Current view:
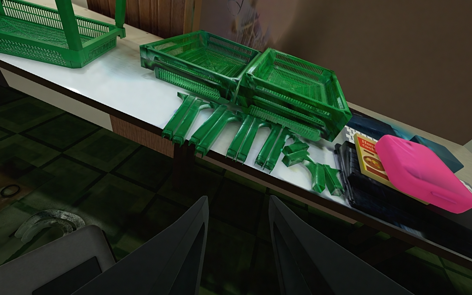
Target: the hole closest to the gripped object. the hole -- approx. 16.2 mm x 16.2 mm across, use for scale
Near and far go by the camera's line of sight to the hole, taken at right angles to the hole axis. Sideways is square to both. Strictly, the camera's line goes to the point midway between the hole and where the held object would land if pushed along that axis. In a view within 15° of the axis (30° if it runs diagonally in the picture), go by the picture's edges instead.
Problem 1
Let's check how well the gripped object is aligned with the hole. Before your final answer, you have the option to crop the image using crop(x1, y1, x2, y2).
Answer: crop(80, 0, 180, 100)
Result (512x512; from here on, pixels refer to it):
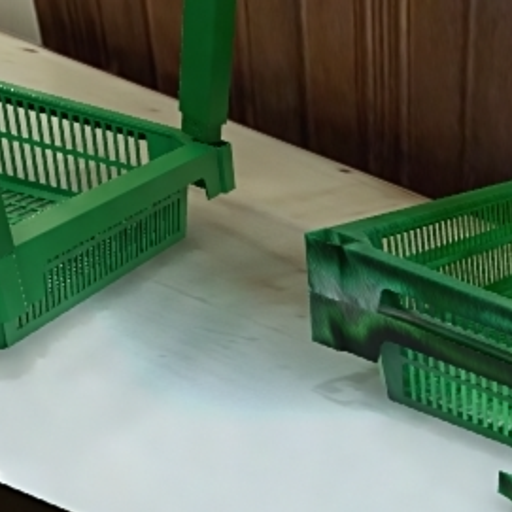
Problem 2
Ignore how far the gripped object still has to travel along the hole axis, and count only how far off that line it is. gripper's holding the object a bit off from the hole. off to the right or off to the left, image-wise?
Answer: to the left
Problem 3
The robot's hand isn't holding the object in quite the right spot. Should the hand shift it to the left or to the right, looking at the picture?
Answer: It should shift it to the right.
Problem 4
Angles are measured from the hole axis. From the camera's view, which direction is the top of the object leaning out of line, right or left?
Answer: Right
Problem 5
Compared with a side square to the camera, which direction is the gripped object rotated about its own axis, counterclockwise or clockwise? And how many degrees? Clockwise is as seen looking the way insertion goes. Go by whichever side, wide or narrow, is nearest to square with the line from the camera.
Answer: Can't tell exactly from this view: probably between 53 deg clockwise and 23 deg clockwise. I'd look again from closer, or from another side.
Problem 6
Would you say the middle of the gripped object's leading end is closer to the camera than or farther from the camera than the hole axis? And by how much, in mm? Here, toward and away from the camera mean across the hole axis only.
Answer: Hard to tell from this view: somewhere between 12.0 mm closer and 5.0 mm farther. A closer look or another angle would help.
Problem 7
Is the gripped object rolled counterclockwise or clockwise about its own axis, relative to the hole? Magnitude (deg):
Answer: Unclear from this view: probably between 25 deg clockwise and 5 deg counterclockwise. A closer look or another angle would help.
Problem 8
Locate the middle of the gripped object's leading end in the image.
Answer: [200, 136]
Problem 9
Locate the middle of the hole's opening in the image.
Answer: [210, 141]
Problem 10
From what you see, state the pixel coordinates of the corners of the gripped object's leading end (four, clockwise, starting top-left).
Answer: [179, 130], [196, 128], [220, 141], [204, 143]
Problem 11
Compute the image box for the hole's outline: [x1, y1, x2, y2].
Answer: [190, 134, 229, 147]
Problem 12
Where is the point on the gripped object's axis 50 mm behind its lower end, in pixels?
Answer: [206, 46]
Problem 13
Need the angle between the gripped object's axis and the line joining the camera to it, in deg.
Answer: 72 deg
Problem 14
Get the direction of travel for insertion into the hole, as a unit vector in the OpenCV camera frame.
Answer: [-0.25, 0.72, 0.64]
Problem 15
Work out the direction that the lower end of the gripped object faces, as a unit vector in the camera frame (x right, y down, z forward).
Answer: [-0.43, 0.68, 0.59]
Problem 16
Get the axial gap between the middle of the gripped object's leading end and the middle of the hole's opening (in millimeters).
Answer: 2.0 mm
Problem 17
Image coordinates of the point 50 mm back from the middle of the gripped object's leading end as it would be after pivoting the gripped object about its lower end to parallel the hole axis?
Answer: [188, 39]
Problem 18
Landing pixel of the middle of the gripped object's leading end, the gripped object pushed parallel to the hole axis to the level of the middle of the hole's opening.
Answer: [201, 139]
